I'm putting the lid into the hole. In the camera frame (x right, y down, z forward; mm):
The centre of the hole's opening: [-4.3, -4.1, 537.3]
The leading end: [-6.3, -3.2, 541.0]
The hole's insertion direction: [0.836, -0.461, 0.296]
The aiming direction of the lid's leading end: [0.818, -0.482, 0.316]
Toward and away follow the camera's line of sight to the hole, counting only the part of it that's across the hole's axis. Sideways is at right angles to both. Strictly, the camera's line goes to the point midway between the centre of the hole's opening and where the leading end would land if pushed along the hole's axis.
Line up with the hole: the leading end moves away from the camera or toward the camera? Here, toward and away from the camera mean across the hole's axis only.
toward

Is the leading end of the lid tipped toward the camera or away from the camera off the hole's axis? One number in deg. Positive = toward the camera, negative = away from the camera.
-1

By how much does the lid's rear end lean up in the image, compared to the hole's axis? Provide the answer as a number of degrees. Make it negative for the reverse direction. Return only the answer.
-2
